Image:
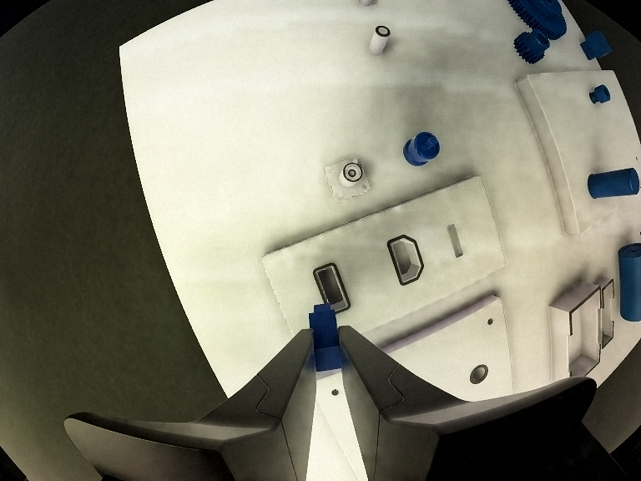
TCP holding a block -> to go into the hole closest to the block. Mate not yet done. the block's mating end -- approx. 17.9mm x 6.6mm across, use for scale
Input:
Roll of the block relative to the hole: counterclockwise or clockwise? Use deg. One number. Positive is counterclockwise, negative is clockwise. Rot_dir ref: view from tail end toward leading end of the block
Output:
-10
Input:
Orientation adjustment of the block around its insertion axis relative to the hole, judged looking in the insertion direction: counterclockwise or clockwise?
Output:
counterclockwise
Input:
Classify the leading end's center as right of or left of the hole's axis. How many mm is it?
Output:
Left, 6.9 mm
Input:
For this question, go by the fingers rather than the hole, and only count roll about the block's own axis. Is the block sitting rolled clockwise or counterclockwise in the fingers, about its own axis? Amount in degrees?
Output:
Counterclockwise, 6°
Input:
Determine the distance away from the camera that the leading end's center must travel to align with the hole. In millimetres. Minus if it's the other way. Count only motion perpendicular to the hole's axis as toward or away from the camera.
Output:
-9.9
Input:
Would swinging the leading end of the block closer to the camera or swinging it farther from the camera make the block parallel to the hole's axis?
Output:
Farther
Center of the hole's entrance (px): (332, 289)
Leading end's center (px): (325, 323)
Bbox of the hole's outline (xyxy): [316, 266, 347, 311]
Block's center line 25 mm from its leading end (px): (327, 358)
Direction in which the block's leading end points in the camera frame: [-0.01, -0.21, 0.98]
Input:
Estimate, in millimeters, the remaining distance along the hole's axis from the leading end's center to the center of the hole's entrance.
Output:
Hard to tell from nearly end-on: probably 2 to 16 mm. A look from the side would settle it.
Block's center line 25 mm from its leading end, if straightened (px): (330, 346)
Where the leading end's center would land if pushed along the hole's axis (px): (323, 314)
